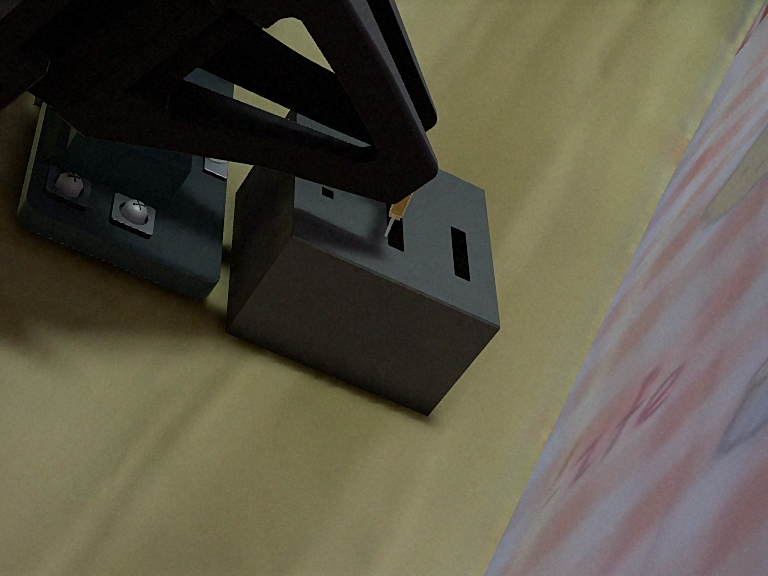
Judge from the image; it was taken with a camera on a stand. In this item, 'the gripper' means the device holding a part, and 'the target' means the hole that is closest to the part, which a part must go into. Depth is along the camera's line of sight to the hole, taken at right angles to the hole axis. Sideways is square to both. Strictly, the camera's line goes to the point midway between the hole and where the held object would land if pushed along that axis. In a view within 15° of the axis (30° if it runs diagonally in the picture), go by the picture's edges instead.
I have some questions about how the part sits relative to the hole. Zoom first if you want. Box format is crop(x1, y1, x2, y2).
crop(320, 160, 450, 290)
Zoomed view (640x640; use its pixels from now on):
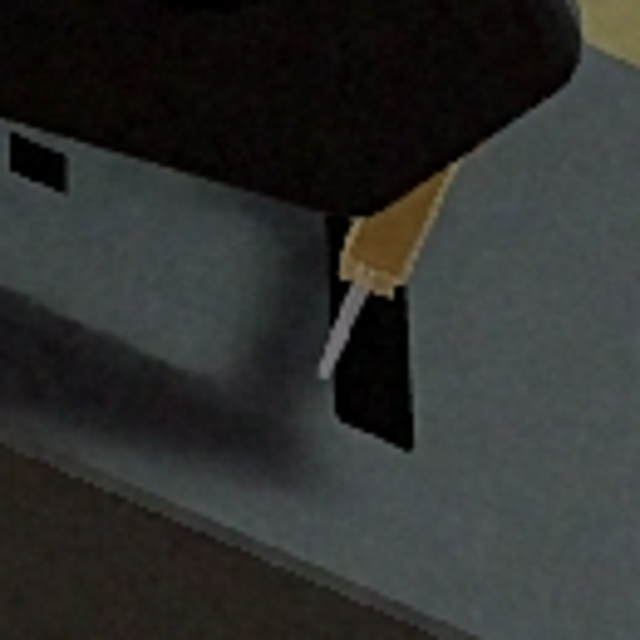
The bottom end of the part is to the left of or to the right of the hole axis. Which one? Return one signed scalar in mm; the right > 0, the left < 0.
-1.1
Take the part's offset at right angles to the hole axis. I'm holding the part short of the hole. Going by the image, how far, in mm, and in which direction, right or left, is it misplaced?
1.1 mm, left
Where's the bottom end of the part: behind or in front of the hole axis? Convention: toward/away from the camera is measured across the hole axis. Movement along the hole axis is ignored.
In front
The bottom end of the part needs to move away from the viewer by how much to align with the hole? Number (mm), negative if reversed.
2.9
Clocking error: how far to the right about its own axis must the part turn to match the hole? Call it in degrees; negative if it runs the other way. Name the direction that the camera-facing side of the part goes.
13
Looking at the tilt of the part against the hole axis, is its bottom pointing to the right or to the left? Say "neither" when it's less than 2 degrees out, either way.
Right
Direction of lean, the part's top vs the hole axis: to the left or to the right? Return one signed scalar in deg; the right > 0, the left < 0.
-10
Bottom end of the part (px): (349, 300)
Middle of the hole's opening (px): (369, 313)
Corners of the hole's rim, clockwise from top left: (325, 177), (402, 213), (414, 454), (335, 418)
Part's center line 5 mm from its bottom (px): (386, 220)
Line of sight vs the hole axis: 59 degrees
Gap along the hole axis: 1.7 mm
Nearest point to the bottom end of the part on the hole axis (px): (387, 289)
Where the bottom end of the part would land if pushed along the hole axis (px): (332, 324)
